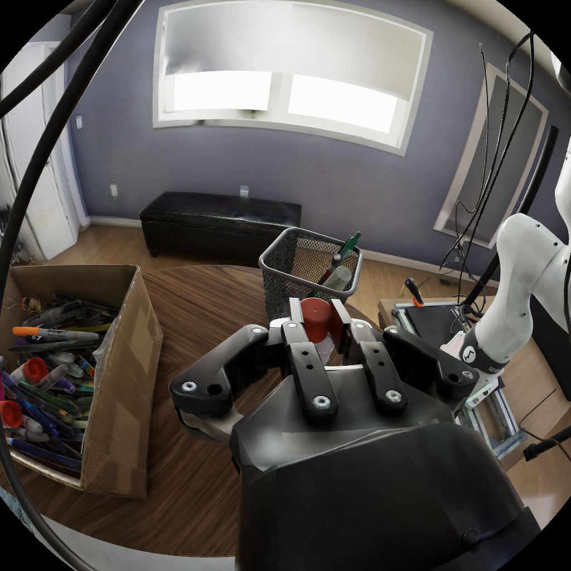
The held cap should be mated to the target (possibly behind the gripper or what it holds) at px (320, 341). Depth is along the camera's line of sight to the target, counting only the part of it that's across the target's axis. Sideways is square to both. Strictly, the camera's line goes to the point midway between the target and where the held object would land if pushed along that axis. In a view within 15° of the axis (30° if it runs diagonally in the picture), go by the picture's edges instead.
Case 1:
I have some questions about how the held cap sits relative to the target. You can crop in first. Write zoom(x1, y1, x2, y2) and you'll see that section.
zoom(240, 270, 340, 370)
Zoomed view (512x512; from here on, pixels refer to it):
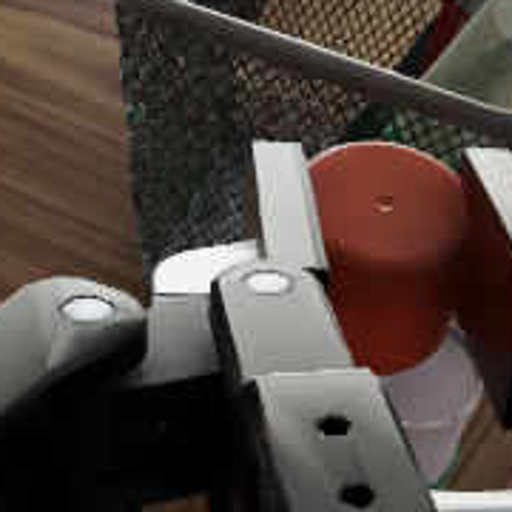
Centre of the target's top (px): (412, 364)
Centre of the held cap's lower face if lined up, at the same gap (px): (432, 316)
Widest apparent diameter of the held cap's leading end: 180 px
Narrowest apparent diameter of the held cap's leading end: 135 px
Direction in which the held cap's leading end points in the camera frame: [-0.07, 0.77, 0.64]
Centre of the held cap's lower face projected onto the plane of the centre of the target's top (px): (344, 354)
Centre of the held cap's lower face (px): (361, 305)
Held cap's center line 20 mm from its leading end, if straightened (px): (393, 213)
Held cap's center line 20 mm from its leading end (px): (383, 209)
